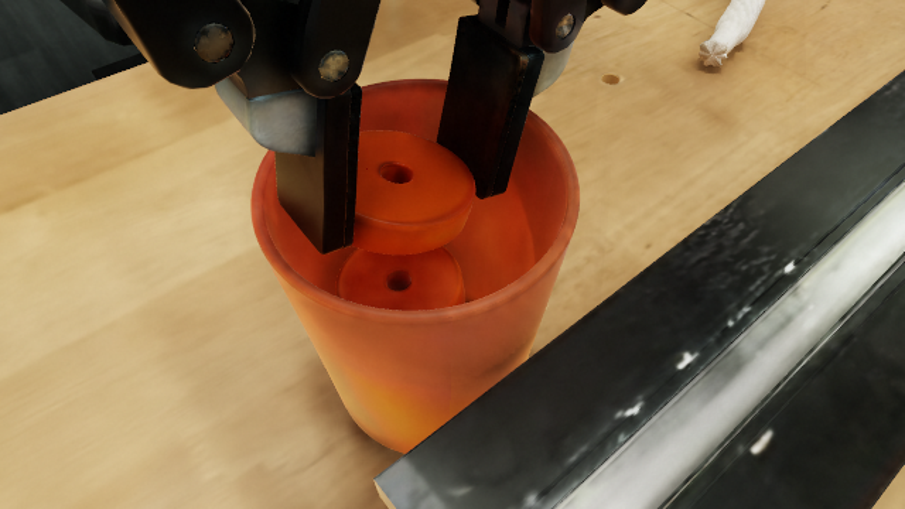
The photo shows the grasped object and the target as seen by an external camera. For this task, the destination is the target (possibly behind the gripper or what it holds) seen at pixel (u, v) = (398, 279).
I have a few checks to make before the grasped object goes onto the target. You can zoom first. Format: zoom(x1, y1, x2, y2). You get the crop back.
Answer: zoom(210, 30, 600, 420)
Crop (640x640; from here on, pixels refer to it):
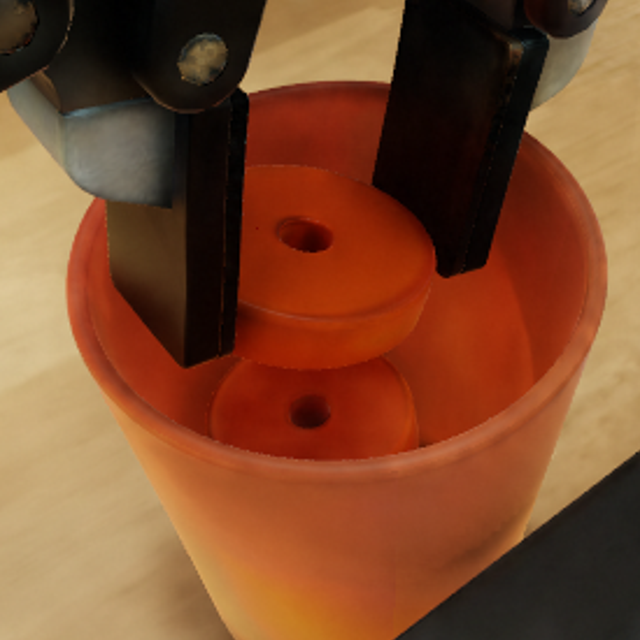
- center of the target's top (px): [309, 410]
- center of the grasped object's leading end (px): [294, 287]
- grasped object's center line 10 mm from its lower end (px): [301, 231]
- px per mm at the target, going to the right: 5.7
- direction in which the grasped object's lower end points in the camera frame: [-0.17, 0.73, 0.66]
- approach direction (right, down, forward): [-0.01, 0.63, 0.78]
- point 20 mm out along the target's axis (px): [303, 336]
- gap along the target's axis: 37.0 mm
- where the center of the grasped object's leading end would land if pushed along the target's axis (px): [308, 434]
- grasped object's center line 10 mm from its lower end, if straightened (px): [290, 237]
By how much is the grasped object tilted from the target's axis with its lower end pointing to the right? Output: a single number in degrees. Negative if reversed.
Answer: -10
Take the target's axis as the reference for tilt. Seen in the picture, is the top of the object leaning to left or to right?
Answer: right
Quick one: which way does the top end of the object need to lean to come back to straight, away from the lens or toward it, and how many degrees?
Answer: Toward the lens, 8°
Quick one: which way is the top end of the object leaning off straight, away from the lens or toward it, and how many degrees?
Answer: Away from the lens, 8°
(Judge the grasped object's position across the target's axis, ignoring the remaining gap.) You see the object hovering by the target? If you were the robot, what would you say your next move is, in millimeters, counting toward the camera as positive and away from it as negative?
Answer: -5.2 mm
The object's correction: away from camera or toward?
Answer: Away from the camera.
